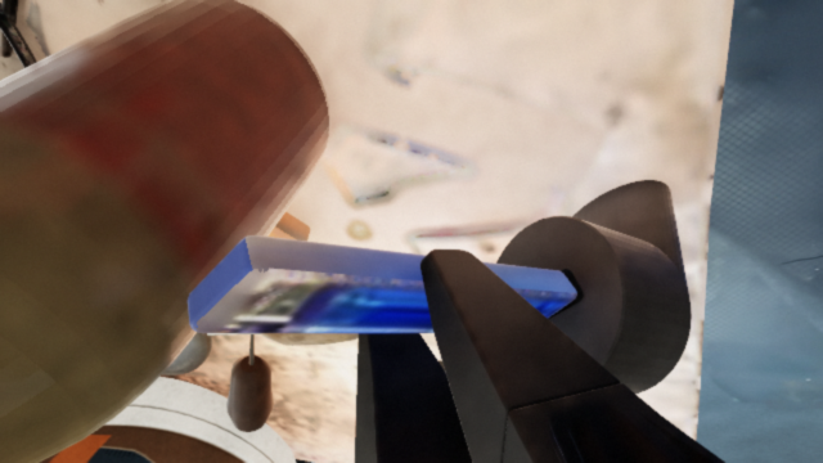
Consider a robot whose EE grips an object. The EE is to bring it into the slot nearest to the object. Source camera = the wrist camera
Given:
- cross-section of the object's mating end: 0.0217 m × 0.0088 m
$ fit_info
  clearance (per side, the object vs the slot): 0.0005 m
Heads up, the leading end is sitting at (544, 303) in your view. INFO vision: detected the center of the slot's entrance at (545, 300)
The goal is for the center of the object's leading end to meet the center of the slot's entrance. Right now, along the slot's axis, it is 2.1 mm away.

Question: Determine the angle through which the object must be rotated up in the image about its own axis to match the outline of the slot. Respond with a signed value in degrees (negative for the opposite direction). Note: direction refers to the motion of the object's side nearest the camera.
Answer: -4

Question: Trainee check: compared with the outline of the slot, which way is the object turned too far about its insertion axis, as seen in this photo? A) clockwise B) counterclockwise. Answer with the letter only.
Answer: B

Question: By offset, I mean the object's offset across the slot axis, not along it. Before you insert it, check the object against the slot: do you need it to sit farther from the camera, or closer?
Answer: Farther

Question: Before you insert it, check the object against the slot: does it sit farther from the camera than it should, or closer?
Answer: Closer

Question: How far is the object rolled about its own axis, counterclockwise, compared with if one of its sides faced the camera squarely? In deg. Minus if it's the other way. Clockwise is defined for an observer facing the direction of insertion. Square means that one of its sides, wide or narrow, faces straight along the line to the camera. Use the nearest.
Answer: 32

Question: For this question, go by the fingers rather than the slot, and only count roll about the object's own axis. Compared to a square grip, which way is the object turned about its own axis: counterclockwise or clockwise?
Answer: counterclockwise

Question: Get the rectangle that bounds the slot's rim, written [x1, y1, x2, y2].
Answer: [511, 269, 583, 330]

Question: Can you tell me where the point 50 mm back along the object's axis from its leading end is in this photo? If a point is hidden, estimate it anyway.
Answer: (374, 293)

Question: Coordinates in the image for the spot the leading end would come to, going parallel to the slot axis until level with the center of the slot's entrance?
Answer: (550, 304)

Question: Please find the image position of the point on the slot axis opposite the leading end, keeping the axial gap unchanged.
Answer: (539, 299)

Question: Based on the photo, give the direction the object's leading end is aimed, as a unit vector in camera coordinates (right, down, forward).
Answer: [0.82, 0.12, 0.56]

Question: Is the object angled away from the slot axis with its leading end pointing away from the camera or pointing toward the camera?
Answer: away

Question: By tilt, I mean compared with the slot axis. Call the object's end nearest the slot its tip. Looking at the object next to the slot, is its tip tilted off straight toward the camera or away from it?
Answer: Its tip is tilted off away from the camera.

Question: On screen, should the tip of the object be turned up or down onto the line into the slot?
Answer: down

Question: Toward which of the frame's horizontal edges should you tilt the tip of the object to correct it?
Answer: Toward the bottom edge
